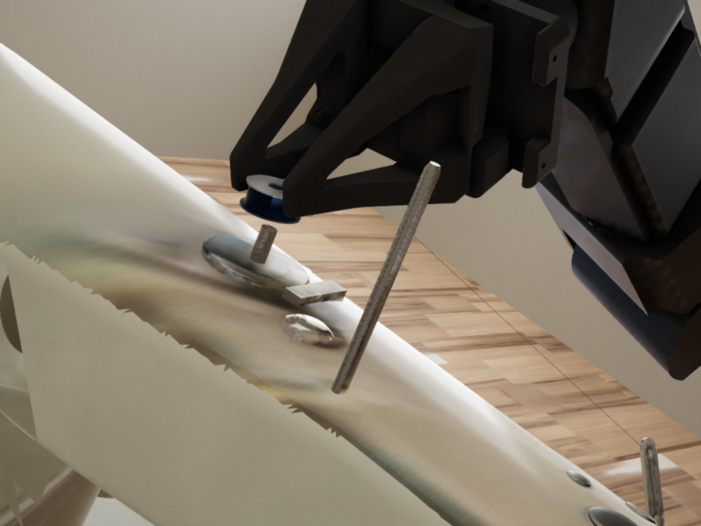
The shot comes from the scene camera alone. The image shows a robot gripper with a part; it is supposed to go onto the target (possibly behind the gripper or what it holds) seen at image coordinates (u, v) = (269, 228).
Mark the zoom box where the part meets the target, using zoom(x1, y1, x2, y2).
zoom(220, 140, 320, 240)
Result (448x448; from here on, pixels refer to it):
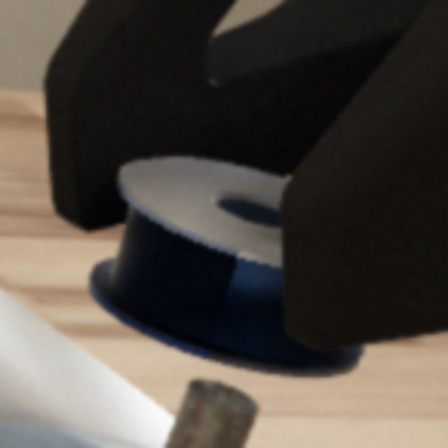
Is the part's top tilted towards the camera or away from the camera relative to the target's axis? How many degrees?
away, 1 deg
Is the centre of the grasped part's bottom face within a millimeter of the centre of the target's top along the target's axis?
no
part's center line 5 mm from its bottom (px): x=243, y=257
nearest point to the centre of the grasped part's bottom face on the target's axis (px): x=247, y=336
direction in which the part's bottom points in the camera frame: [-0.29, 0.91, 0.31]
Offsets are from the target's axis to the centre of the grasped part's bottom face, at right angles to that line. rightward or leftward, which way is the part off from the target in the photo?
leftward
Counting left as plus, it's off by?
2 mm
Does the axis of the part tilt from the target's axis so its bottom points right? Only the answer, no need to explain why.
yes
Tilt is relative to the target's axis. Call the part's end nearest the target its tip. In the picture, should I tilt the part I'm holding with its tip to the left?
Yes
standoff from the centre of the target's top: 5 mm
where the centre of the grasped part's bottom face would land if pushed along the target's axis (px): x=201, y=380
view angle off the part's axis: 73 deg
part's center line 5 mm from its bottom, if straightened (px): x=248, y=259
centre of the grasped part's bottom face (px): x=225, y=320
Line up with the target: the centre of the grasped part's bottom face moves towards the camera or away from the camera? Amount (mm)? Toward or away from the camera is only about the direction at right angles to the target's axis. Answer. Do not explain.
towards, 2 mm
